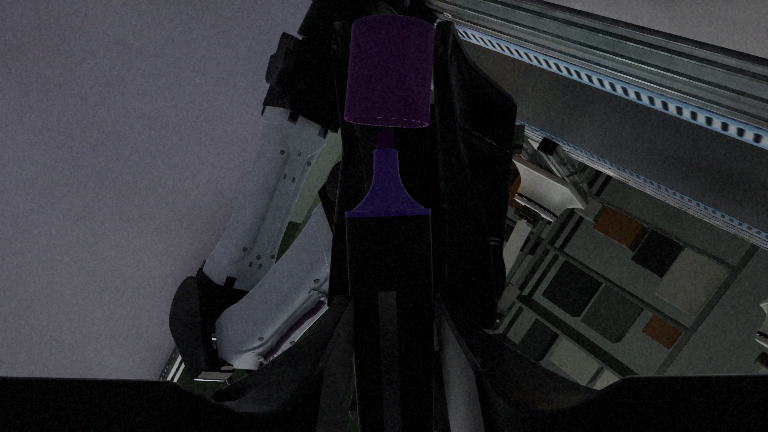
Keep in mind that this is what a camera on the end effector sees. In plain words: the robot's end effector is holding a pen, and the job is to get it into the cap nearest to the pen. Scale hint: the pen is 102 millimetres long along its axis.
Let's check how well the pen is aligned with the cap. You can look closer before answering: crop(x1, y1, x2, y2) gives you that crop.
crop(300, 100, 460, 260)
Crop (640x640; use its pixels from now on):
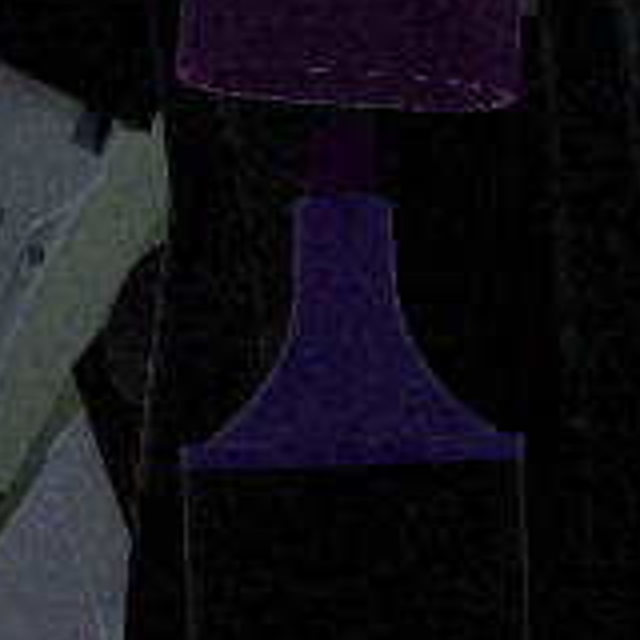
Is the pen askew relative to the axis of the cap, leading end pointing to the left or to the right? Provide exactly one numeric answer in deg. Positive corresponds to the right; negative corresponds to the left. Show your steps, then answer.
Leading end at (340, 119)
30 mm back along its center line: (354, 491)
If it were straight, that would be at (310, 489)
The difference has a component of 44.3 px to the right
At about 12.34 px/mm, that's 44.3 / 12.34 = 3.6 mm
Its rear end leans asin(3.6 / 30) = 7° that way, so its leading end points to the left
=> -7
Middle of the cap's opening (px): (344, 89)
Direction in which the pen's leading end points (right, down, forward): [-0.04, -1.00, -0.02]
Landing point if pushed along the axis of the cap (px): (342, 92)
